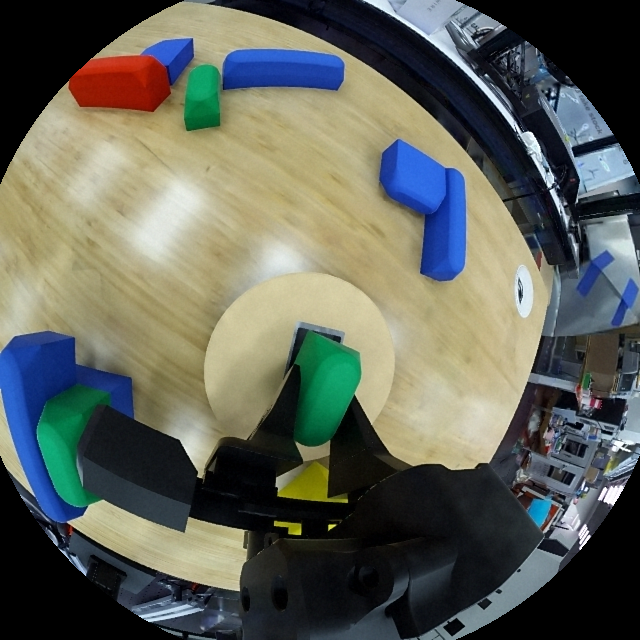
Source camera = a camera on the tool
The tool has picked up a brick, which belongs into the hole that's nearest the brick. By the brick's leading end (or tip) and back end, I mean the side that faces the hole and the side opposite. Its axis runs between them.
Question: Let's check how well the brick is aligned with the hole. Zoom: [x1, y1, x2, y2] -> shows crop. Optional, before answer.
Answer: [220, 280, 370, 430]
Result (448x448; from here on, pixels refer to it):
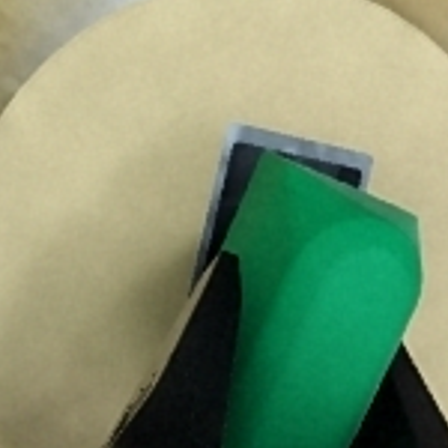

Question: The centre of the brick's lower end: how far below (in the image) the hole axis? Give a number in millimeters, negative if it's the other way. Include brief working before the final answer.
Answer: Leading end at [269, 304], hole at [268, 289]
Gap along the axis ≈ 8.3 mm
Pushed straight in, it lands at [259, 294]
Its miss has a component of 4.0 px toward the bottom of the picture
Scale that way ≈ 3.97 px/mm
Offset = 4.0 / 3.97 = 1.0 mm
=> +1.0

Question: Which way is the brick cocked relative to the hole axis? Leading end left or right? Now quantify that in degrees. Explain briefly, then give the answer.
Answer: Leading end at [269, 304]
30 mm back along its center line: [310, 355]
If it were straight, that would be at [314, 350]
The difference has a component of 4.1 px left
At about 5.02 px/mm, that's 4.1 / 5.02 = 0.8 mm
Its back end leans asin(0.8 / 30) = 2° that way, so its leading end points right
=> 2° right

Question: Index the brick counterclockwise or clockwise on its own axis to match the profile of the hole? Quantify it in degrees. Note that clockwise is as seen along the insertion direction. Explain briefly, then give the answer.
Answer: Across its leading end, its midline runs from [216, 422] to [326, 175]
Matched to the hole, that would run from [238, 426] to [304, 168]
So it's rolled about 10° clockwise
=> 10° counterclockwise

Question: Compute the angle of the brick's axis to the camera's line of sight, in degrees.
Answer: 25

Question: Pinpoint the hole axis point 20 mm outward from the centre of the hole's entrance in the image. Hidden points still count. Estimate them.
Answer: [295, 315]

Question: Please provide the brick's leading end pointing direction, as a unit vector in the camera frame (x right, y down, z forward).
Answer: [-0.29, -0.09, 0.95]
